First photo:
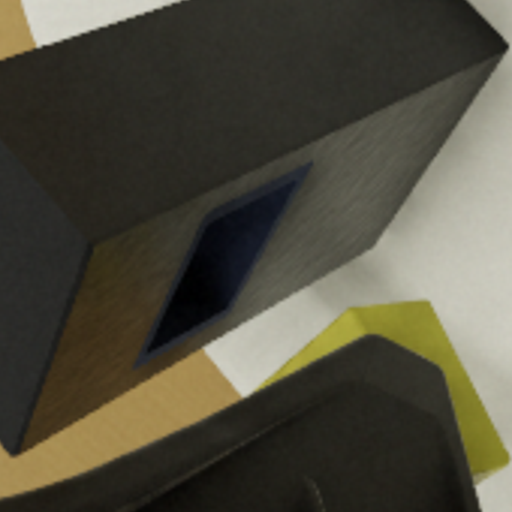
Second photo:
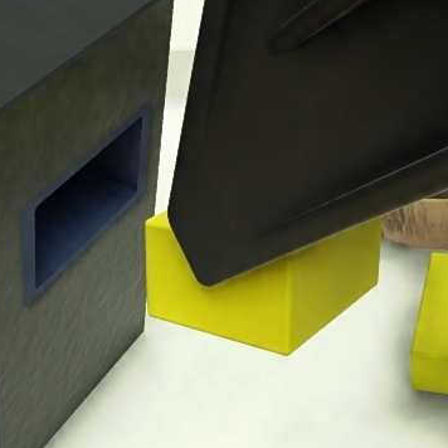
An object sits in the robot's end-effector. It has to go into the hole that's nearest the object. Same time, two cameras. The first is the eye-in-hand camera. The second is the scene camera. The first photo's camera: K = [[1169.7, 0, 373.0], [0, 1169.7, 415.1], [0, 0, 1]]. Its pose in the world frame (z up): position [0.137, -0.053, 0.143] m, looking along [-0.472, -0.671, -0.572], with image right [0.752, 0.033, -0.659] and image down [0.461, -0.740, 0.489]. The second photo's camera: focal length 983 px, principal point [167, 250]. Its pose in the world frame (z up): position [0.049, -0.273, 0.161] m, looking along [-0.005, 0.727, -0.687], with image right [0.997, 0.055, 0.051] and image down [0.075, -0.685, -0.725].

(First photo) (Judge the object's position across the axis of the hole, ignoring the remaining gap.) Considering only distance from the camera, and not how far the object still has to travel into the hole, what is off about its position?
It is too close to the camera
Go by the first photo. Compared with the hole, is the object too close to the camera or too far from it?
Too close
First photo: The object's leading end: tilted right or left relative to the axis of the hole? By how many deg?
right, 15°
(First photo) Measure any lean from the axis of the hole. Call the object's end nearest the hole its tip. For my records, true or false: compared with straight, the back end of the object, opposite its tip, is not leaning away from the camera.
True
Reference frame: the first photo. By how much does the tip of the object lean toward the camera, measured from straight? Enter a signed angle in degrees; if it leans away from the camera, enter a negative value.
-6°
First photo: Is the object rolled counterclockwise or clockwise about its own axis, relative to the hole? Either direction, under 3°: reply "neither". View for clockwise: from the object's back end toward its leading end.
clockwise
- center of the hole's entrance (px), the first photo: [218, 271]
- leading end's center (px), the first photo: [320, 359]
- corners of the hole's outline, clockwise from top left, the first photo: [207, 223], [299, 178], [226, 309], [143, 356]
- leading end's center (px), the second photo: [200, 238]
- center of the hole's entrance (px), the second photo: [90, 199]
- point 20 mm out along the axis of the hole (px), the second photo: [196, 244]
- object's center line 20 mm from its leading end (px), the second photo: [310, 264]
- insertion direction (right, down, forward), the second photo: [-0.87, -0.37, 0.33]
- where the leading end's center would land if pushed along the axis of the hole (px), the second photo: [99, 196]
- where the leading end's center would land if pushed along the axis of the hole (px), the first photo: [229, 256]
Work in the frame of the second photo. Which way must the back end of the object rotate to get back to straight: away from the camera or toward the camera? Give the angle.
Away from the camera, 14°
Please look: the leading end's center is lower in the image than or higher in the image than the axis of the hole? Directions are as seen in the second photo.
higher
